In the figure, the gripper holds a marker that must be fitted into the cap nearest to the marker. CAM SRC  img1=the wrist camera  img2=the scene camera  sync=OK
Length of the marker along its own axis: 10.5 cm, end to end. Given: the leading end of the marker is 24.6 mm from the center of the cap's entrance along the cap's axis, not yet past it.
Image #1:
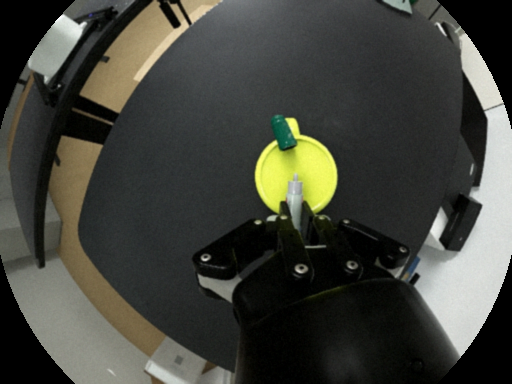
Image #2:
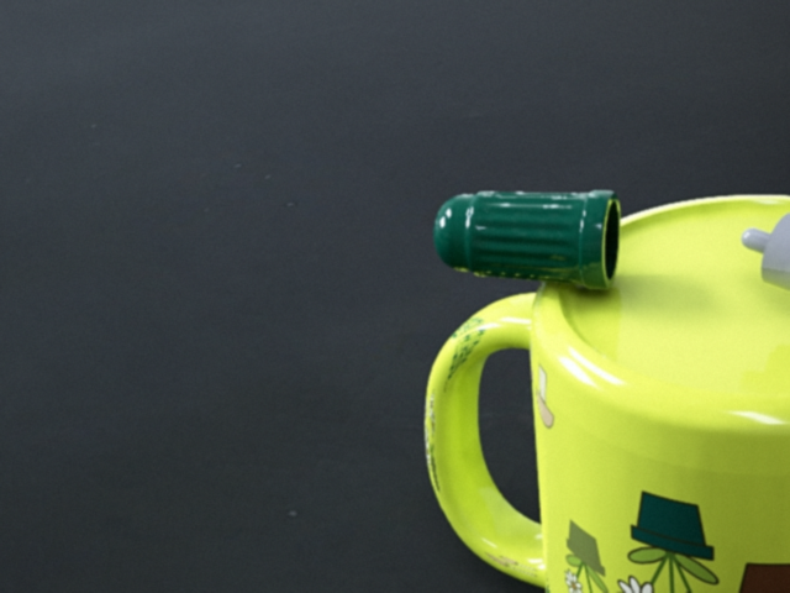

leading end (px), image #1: (295, 173)
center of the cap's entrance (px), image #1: (288, 148)
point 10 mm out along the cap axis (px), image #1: (292, 157)
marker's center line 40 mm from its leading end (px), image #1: (293, 215)
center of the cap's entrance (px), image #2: (611, 240)
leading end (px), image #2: (742, 235)
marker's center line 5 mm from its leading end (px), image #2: (767, 244)
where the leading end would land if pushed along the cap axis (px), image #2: (608, 228)
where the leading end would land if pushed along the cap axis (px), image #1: (286, 148)
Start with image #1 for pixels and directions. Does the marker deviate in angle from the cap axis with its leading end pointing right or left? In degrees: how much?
right, 22.8°
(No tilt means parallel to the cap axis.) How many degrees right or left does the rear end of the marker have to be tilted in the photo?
22.8° right.
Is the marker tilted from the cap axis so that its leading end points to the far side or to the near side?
near side
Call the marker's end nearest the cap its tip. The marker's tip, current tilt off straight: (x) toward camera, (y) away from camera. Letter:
x
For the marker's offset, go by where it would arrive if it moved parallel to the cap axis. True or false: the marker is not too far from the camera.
True
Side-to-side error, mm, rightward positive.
-2.4 mm
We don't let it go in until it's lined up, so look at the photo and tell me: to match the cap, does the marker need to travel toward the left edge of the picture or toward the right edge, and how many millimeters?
Toward the right edge, 2.4 mm
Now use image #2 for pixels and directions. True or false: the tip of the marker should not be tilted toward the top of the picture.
True
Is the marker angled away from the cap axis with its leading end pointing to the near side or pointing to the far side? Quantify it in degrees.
far side, 17.3°
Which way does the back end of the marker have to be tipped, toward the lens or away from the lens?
Away from the lens
